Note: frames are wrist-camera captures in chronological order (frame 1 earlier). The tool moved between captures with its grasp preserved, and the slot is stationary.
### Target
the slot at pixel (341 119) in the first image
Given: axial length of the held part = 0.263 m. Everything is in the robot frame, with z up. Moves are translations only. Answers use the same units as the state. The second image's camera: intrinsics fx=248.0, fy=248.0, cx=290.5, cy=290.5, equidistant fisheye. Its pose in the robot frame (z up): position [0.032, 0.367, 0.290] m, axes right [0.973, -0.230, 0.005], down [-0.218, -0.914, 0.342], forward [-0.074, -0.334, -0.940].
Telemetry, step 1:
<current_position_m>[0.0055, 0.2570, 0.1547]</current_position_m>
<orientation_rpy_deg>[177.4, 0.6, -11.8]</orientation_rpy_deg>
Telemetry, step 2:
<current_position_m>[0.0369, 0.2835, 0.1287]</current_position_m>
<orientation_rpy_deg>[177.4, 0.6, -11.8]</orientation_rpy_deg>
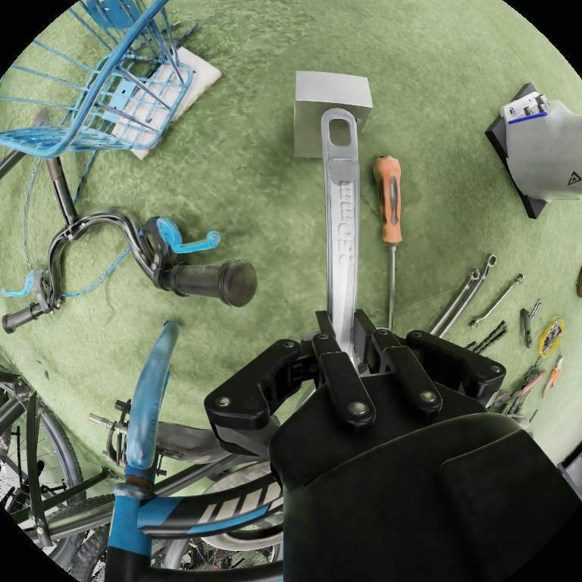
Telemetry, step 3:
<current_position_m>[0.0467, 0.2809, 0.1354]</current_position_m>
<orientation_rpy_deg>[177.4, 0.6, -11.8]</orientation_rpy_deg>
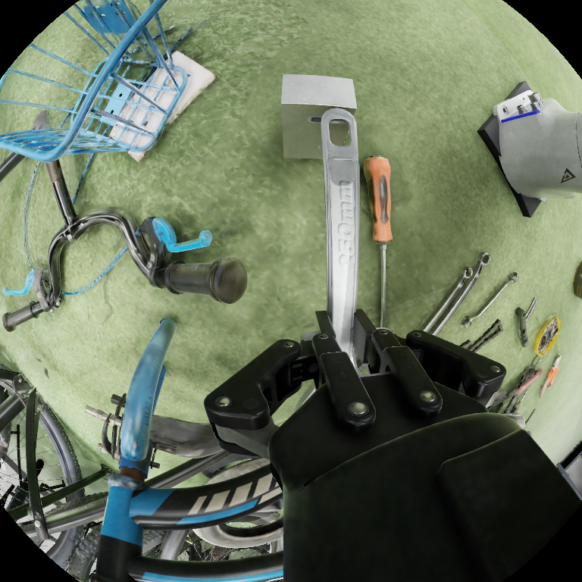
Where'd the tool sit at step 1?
[0.0055, 0.2570, 0.1547]
